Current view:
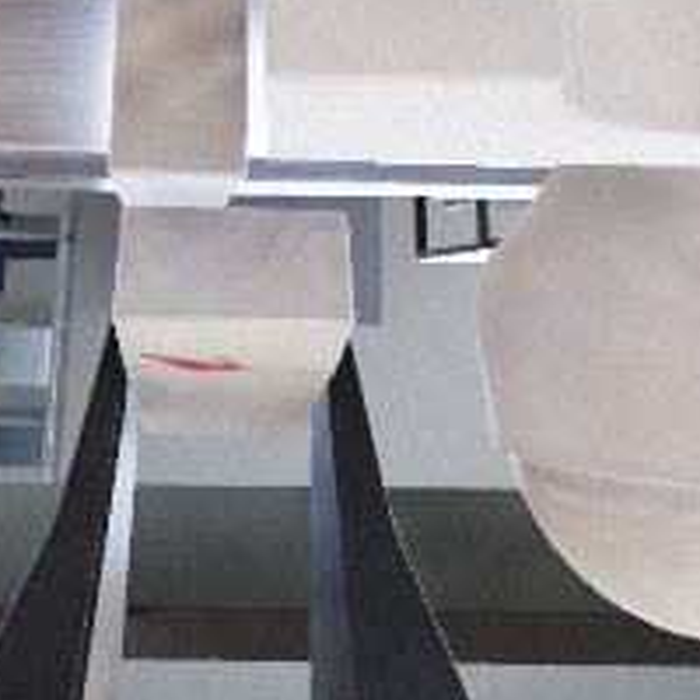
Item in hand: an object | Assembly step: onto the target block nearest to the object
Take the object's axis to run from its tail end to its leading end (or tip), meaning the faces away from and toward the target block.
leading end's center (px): (228, 290)
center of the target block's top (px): (173, 203)
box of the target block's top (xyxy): [103, 173, 250, 221]
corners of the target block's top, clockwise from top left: (103, 173), (250, 178), (215, 221), (125, 218)
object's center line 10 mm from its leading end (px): (225, 355)
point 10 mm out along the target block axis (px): (170, 277)
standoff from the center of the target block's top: 11.4 mm
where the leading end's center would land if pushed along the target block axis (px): (230, 215)
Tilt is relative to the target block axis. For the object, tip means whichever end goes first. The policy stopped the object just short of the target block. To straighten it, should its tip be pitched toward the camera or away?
Its tip should be pitched toward the camera.
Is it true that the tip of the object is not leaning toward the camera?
Yes
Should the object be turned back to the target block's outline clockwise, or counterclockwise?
clockwise
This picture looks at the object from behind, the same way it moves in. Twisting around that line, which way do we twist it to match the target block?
Clockwise.
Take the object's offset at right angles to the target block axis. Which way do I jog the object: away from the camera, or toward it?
toward
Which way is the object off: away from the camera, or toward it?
away
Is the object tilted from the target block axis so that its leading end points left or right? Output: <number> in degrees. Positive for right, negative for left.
1
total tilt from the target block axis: 20 degrees
